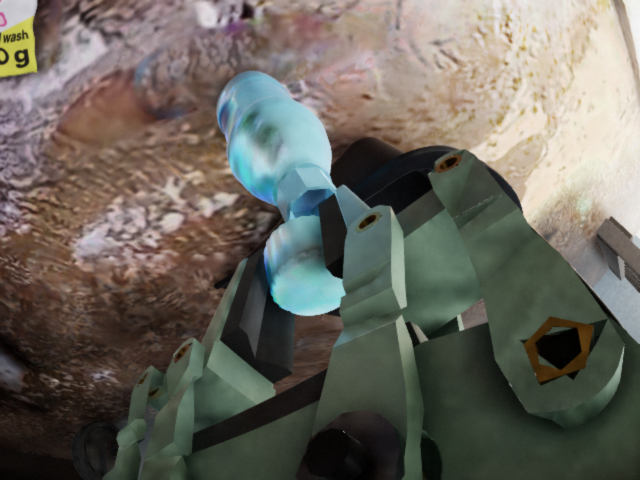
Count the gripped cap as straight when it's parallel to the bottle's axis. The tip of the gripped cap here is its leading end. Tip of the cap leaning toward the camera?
No
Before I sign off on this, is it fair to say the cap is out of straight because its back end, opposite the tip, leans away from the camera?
No
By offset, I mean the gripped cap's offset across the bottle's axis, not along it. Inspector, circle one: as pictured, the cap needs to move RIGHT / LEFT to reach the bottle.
Right
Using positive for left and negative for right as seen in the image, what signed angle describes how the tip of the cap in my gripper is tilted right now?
-5°
